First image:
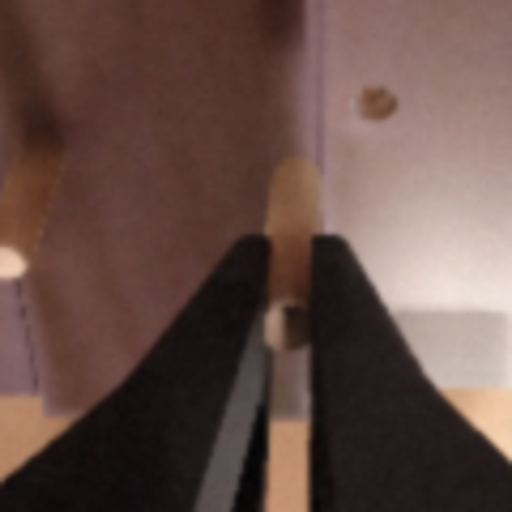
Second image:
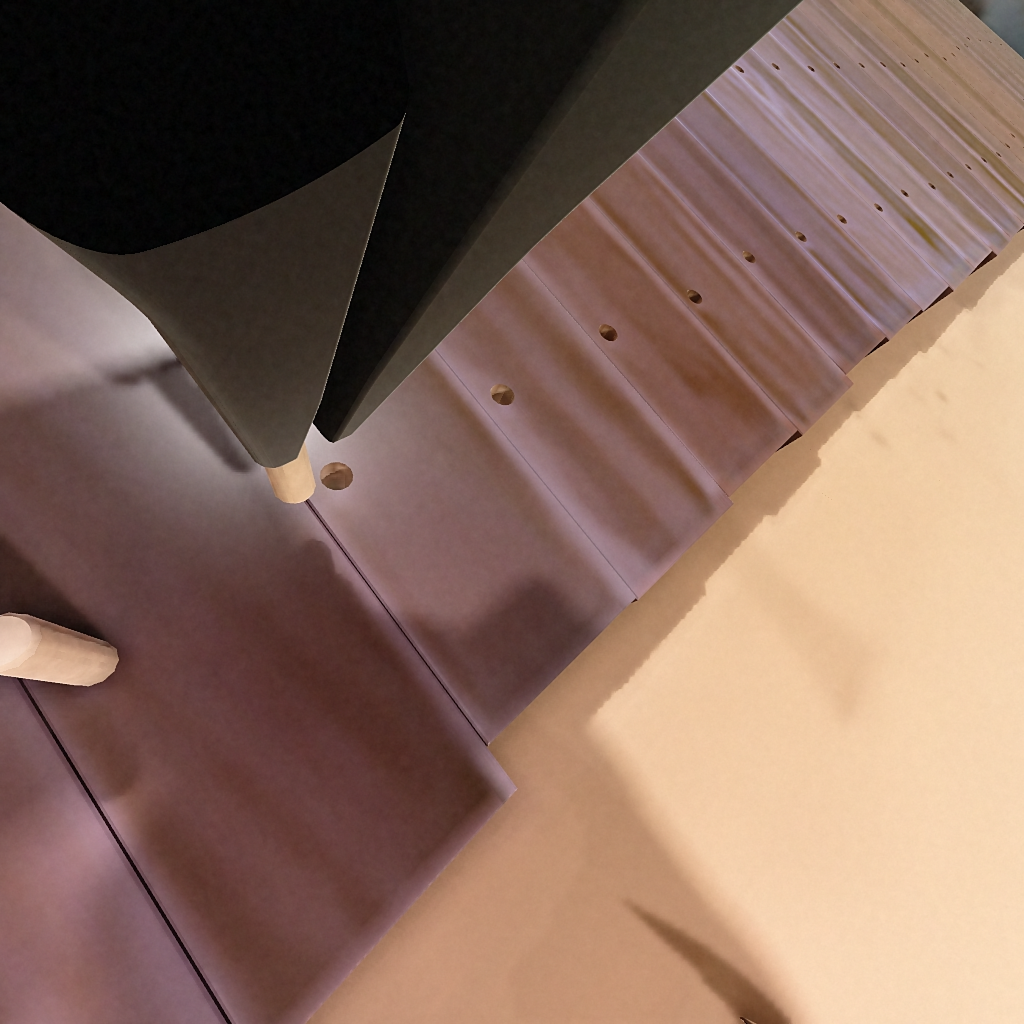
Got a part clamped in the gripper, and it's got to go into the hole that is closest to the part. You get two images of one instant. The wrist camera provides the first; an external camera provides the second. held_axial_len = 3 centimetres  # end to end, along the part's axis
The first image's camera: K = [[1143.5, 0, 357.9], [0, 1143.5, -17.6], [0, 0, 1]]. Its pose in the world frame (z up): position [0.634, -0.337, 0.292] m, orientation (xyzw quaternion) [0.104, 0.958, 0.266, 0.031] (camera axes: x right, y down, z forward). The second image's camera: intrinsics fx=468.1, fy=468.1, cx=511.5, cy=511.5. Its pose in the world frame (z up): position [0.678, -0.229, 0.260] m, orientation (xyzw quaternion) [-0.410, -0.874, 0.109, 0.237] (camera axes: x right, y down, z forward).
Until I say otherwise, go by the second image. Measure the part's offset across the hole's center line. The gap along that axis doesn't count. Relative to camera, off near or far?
Near
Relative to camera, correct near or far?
Far
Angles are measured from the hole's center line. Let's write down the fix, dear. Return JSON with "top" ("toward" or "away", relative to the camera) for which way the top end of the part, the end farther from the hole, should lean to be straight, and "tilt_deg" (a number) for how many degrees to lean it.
{"top": "toward", "tilt_deg": 14}
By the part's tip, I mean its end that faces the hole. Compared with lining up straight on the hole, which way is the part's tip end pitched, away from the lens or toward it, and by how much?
Toward the lens, 14°
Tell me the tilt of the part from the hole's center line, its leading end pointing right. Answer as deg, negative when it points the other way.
6
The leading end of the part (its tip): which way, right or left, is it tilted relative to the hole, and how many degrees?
Right, 6°
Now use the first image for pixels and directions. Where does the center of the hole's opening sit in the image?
[373, 103]
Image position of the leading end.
[297, 176]
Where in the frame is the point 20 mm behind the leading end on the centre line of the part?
[291, 269]
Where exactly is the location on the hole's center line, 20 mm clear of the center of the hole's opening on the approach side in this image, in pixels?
[375, 220]
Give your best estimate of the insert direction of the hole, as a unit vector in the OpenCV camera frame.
[0.00, -0.52, 0.86]
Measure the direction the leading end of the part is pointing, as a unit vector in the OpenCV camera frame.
[-0.02, -0.28, 0.96]
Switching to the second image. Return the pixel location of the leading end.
[295, 490]
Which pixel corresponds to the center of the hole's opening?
[336, 476]
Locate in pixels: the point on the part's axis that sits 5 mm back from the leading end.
[288, 467]
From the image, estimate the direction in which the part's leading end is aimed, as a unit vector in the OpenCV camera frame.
[-0.17, 0.58, 0.80]
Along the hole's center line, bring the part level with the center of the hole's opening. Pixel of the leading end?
[300, 515]
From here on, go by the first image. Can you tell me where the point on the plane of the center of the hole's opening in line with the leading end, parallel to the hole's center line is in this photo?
[301, 123]
